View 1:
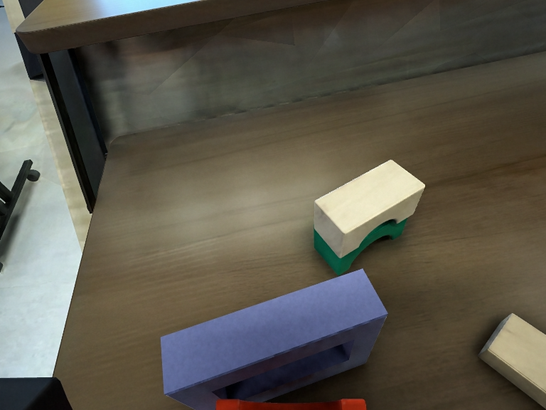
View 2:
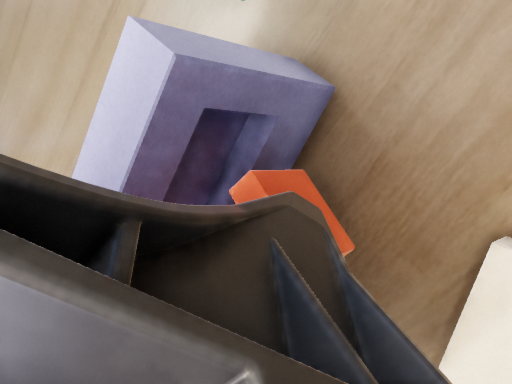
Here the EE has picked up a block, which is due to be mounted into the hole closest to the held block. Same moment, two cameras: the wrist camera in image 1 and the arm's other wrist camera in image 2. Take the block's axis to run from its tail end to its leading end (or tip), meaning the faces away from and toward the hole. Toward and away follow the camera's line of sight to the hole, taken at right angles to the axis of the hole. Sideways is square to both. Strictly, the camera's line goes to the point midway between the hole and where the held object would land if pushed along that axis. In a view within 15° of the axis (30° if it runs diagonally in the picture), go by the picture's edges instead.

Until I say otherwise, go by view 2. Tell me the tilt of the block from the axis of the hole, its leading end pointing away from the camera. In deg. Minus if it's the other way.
-13

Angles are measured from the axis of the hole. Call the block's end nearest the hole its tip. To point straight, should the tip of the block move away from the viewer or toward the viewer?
away

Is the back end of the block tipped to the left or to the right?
left

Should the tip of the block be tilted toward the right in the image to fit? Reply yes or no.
no

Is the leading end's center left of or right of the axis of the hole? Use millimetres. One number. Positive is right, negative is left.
-3.5

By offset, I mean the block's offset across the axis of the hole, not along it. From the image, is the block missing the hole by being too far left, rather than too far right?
Yes

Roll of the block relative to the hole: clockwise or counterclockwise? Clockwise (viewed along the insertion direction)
Clockwise
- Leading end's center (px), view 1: (289, 401)
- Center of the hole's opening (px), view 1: (287, 374)
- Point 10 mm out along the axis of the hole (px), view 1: (294, 397)
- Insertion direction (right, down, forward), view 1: [-0.29, -0.71, 0.64]
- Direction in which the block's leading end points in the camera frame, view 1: [0.01, -0.80, 0.60]
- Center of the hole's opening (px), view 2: (203, 198)
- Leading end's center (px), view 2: (215, 226)
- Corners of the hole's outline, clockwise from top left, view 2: (204, 107), (279, 116), (202, 264), (127, 279)
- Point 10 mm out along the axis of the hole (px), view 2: (221, 216)
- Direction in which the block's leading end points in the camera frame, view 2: [-0.51, -0.81, 0.31]
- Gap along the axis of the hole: 11.2 mm
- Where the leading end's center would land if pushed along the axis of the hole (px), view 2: (194, 204)
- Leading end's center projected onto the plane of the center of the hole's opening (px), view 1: (281, 374)

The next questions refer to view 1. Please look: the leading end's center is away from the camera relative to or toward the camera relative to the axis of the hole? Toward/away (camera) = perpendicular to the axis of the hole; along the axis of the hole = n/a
Toward

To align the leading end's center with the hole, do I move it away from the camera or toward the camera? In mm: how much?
Away, 2.4 mm
